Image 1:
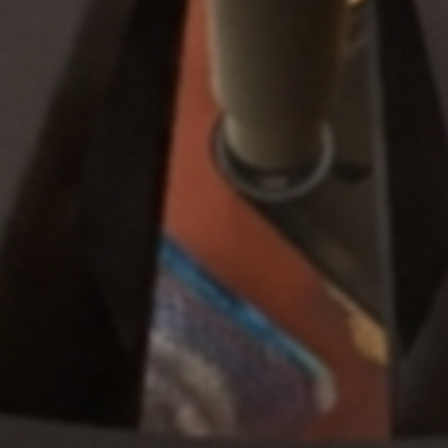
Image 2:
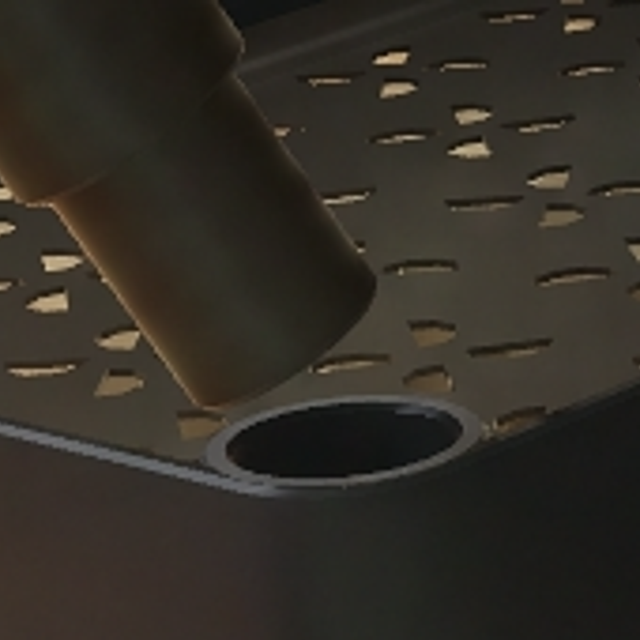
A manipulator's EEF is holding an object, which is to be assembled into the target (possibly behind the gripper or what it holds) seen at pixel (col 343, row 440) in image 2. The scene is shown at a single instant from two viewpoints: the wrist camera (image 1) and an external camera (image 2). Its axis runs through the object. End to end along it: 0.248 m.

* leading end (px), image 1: (276, 132)
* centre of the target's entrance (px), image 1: (273, 146)
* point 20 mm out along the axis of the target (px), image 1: (274, 158)
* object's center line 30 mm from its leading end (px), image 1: (278, 37)
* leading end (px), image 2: (290, 346)
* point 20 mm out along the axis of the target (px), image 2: (315, 126)
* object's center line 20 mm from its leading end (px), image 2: (105, 85)
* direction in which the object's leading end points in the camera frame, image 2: [0.59, 0.76, 0.27]
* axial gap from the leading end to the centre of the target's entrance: 6 mm
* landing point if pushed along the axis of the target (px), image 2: (299, 443)
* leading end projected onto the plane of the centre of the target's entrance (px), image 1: (275, 129)
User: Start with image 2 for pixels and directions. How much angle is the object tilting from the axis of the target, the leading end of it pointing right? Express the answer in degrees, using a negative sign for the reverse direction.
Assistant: +29
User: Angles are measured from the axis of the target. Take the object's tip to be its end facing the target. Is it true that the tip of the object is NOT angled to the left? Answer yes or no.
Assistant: yes
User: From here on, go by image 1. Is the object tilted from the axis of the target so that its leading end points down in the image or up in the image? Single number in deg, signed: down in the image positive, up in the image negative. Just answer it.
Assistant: +29
